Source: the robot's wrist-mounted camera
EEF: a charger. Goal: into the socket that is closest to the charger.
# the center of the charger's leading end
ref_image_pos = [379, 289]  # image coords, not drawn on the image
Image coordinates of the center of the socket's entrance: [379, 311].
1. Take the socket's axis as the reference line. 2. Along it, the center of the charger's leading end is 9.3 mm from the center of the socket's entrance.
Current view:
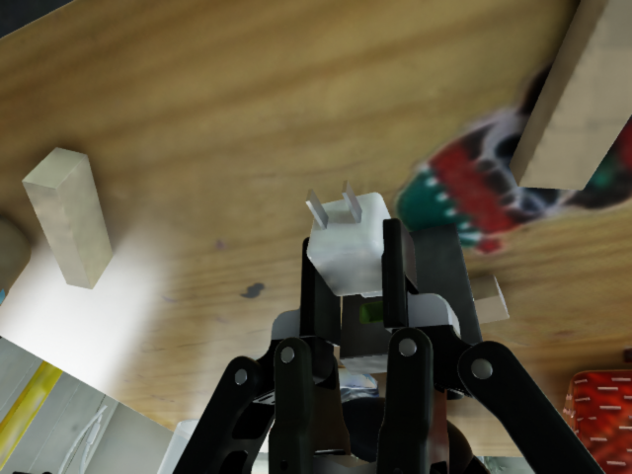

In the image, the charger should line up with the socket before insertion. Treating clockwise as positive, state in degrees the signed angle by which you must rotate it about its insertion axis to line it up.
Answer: -4°

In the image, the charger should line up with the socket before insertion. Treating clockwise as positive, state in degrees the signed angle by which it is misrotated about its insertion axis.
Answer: +4°

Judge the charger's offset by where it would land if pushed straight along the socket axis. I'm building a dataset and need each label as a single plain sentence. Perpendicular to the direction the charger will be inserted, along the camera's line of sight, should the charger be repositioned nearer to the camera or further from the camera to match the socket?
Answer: It should be repositioned nearer to the camera.

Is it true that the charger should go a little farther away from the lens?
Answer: No

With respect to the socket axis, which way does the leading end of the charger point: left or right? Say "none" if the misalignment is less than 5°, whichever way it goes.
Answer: none

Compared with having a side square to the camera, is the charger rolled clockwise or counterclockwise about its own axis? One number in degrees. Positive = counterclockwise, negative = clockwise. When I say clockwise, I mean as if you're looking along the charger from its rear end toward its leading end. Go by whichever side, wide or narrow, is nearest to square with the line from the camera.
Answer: -25
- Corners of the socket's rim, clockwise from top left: [362, 305], [397, 299], [398, 317], [361, 322]
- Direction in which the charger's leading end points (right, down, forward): [0.41, 0.65, 0.64]
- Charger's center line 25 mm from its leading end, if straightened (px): [360, 251]
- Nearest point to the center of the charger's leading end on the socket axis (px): [373, 299]
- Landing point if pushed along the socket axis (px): [386, 302]
